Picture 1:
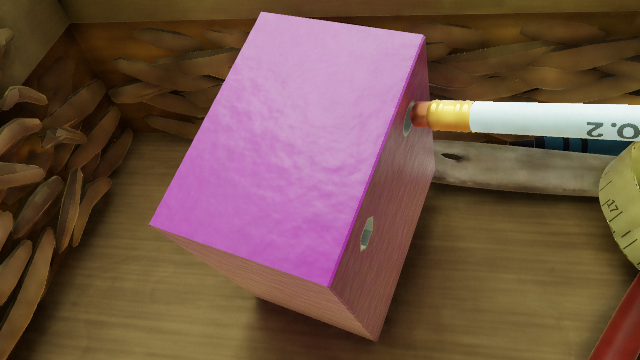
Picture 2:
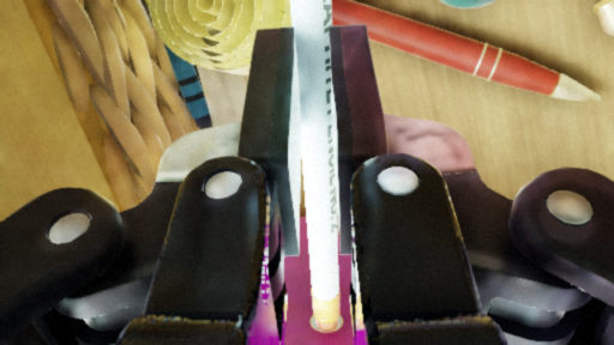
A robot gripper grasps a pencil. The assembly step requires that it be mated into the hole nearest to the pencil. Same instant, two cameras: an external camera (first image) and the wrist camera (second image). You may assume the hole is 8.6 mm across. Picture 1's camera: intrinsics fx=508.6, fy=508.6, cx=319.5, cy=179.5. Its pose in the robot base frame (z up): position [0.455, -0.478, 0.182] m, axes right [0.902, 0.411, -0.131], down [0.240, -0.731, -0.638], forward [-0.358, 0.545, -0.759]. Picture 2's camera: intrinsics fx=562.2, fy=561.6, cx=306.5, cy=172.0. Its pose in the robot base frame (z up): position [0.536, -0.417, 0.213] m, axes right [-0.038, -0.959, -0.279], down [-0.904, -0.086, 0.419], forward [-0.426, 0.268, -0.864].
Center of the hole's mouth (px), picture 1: [409, 118]
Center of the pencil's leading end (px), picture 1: [414, 114]
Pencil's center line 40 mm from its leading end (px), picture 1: [583, 121]
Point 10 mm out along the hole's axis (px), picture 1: [446, 126]
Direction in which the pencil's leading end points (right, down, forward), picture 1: [-0.81, -0.11, 0.57]
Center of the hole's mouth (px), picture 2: [326, 321]
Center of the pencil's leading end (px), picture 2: [327, 323]
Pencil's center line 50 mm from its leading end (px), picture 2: [320, 198]
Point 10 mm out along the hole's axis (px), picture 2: [325, 294]
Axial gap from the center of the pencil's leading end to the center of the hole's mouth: 1.7 mm
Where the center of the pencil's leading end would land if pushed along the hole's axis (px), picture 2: [327, 328]
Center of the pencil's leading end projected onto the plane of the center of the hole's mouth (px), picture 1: [408, 113]

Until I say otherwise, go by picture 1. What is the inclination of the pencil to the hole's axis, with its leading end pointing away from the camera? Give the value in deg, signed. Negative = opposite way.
+13

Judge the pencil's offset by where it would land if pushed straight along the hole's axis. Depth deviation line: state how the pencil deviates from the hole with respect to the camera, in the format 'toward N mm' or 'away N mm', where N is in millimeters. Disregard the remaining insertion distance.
toward 2.8 mm
